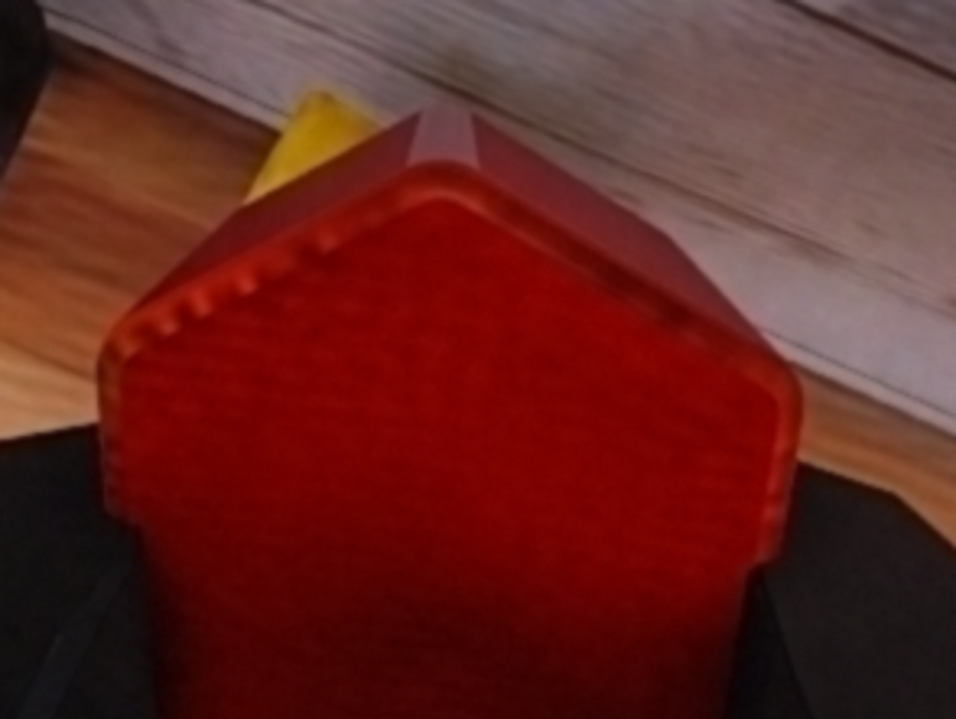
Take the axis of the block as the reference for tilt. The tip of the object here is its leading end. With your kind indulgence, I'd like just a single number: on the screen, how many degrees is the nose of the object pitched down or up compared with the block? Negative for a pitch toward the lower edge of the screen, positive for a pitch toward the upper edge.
+18°
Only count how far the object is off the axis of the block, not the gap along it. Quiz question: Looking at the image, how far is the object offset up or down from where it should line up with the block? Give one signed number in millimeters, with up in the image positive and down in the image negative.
-6 mm
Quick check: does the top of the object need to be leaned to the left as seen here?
No.
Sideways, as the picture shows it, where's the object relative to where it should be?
Too far right
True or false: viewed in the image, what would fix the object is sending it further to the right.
False
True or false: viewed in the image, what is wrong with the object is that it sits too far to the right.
True
